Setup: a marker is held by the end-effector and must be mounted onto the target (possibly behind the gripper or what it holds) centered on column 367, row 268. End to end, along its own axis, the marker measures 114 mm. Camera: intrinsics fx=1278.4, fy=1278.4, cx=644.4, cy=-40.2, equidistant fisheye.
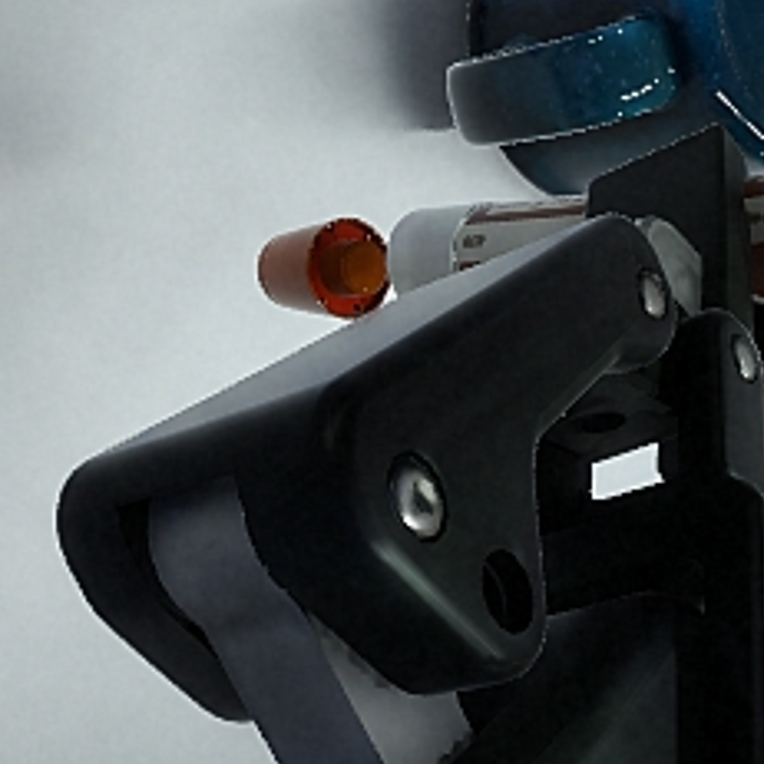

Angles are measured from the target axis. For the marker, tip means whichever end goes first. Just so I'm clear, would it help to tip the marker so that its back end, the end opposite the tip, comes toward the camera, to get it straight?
Yes
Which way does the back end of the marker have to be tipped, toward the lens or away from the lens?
Toward the lens
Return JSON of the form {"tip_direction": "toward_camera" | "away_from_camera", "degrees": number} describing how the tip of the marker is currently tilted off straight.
{"tip_direction": "toward_camera", "degrees": 4}
